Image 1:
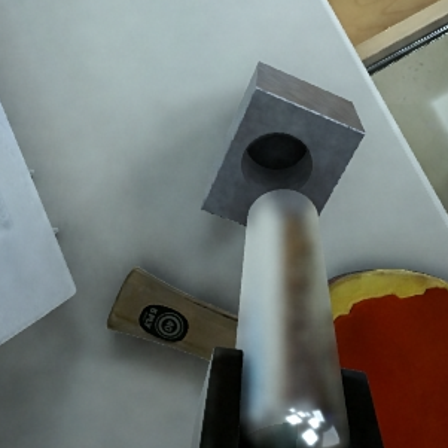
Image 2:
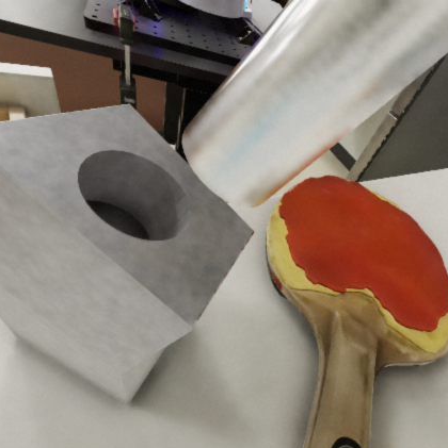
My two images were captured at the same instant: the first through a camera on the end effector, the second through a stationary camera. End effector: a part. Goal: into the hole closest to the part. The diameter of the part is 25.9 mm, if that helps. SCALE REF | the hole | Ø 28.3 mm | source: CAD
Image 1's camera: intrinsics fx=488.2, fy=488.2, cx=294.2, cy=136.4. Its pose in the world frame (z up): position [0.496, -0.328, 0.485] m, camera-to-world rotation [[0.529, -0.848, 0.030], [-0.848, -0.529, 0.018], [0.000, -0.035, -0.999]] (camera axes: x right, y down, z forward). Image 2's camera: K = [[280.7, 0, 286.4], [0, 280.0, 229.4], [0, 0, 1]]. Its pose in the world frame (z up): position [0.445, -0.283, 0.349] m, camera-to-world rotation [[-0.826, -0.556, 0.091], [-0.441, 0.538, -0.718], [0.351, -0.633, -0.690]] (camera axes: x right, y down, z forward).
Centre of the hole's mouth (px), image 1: (276, 165)
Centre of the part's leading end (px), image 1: (282, 217)
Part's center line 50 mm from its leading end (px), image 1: (285, 319)
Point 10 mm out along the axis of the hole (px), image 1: (277, 177)
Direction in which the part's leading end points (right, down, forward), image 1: [-0.04, -0.41, 0.91]
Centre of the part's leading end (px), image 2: (224, 169)
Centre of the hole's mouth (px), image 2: (142, 193)
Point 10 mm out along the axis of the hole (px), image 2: (161, 170)
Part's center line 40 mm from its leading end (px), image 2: (353, 41)
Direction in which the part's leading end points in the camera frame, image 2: [-0.72, 0.51, 0.46]
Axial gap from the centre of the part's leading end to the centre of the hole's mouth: 0.0195 m
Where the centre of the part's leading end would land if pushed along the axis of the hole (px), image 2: (183, 210)
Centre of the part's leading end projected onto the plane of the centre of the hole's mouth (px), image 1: (282, 191)

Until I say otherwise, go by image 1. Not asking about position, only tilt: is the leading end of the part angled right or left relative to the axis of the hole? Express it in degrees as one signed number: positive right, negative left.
0

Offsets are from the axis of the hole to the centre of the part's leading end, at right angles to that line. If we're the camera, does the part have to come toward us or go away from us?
toward us

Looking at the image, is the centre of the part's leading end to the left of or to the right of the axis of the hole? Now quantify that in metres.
Right, 0.0019 m

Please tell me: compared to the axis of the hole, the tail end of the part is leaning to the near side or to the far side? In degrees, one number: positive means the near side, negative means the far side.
-1

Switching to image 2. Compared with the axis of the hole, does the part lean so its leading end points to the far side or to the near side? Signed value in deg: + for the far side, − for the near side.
0
